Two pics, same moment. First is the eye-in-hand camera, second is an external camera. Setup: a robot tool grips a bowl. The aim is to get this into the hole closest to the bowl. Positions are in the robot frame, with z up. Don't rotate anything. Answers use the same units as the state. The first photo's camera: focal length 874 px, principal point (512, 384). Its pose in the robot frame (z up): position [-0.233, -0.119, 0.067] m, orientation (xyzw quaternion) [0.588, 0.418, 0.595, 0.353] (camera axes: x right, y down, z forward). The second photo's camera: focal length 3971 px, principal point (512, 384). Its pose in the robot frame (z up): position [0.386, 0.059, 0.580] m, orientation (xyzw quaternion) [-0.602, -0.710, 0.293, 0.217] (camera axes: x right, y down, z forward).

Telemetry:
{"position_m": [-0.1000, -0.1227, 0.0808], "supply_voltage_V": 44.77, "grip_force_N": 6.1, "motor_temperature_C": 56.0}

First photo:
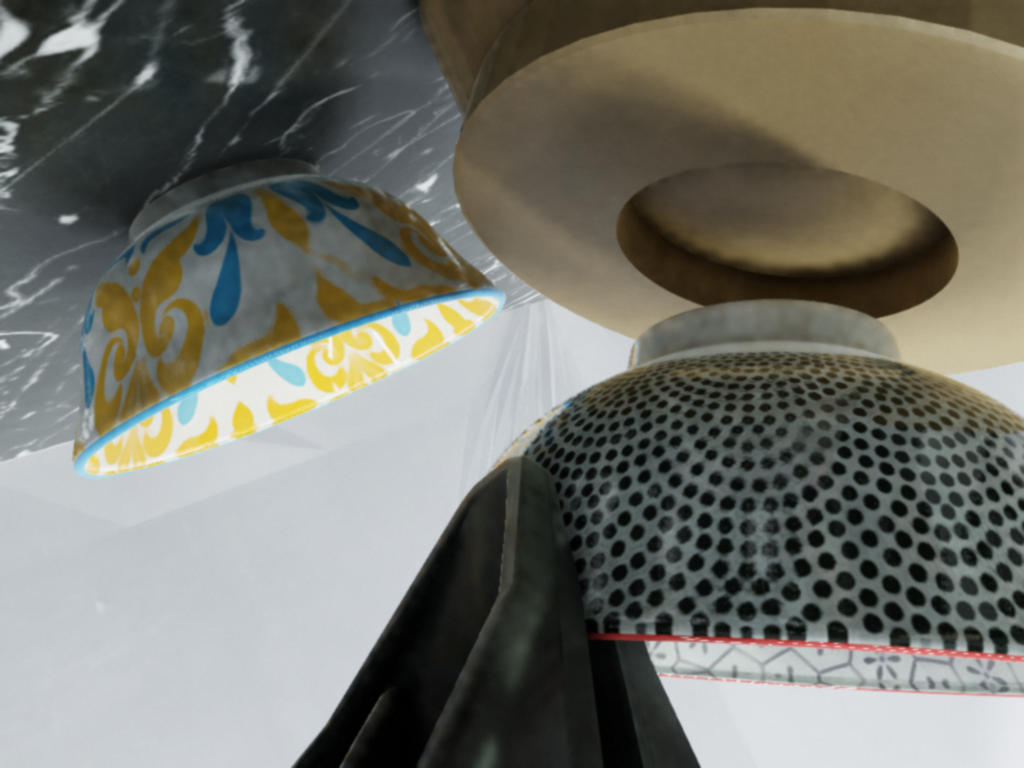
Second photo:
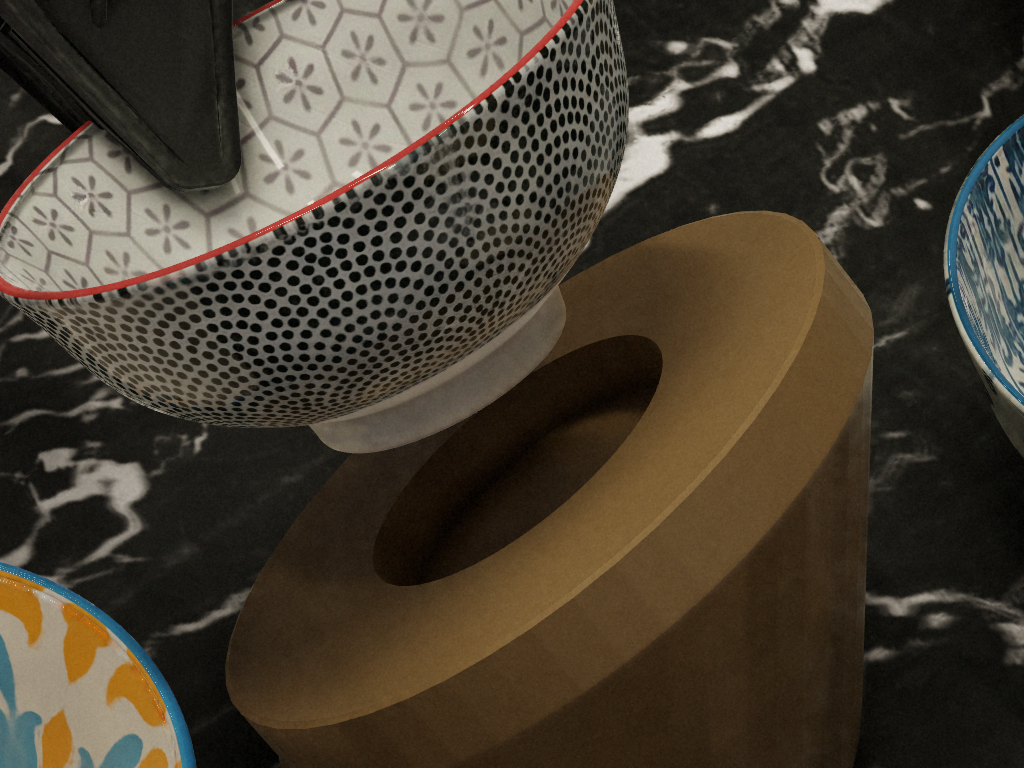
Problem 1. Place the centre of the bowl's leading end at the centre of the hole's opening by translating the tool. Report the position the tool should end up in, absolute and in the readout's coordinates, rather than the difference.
[-0.0961, -0.1100, 0.0651]
